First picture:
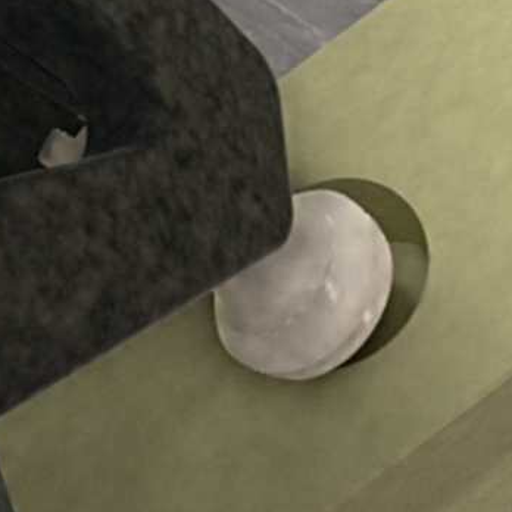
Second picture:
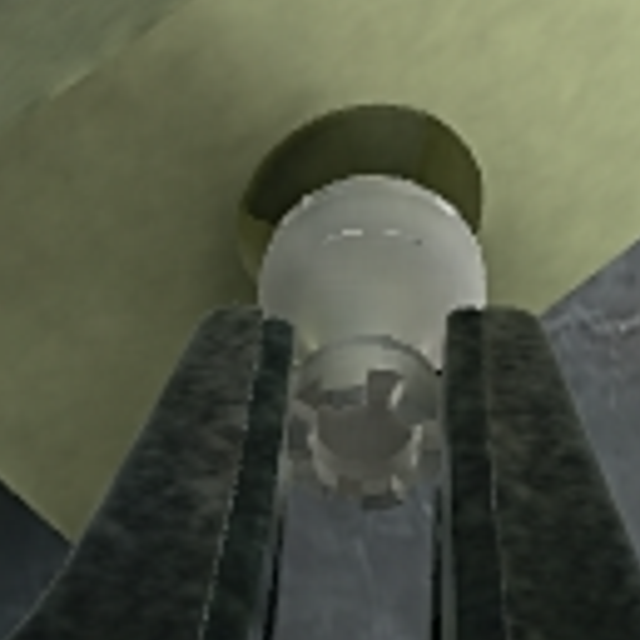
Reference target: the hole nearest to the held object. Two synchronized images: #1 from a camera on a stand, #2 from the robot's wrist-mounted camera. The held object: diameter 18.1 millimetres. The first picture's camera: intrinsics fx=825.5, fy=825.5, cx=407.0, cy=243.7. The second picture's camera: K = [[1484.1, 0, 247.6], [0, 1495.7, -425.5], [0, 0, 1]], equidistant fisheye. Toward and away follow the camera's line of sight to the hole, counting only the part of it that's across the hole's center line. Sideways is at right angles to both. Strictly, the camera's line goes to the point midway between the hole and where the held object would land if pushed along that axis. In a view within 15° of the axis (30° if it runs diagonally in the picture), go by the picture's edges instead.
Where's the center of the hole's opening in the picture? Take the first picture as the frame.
(328, 270)

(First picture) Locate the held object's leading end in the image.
(319, 295)

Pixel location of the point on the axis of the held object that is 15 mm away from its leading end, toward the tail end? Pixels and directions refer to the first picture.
(210, 223)

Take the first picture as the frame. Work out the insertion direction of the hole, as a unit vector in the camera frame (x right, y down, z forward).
[0.29, 0.40, 0.87]

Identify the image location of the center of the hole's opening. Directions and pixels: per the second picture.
(362, 217)

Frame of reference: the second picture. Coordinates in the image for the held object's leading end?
(372, 269)

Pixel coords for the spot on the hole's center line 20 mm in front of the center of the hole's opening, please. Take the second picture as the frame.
(430, 346)

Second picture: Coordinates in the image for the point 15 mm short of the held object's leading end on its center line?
(368, 356)

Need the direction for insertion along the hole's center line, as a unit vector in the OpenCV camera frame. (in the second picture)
[-0.17, -0.08, 0.98]

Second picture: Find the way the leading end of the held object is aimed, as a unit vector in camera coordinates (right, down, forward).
[0.10, 0.01, 1.00]

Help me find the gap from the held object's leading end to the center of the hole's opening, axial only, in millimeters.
3

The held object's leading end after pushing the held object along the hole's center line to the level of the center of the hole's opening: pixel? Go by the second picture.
(365, 254)

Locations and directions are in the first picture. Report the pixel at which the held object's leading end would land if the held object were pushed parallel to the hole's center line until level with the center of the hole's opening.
(329, 303)

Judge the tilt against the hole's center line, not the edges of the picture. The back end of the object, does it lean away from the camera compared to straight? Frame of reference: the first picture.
Yes

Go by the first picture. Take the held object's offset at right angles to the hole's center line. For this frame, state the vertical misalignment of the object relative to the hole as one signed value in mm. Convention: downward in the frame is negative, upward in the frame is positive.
-2 mm

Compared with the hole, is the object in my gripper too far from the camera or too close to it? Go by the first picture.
It's too close to the camera.

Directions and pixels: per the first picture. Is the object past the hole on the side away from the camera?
No
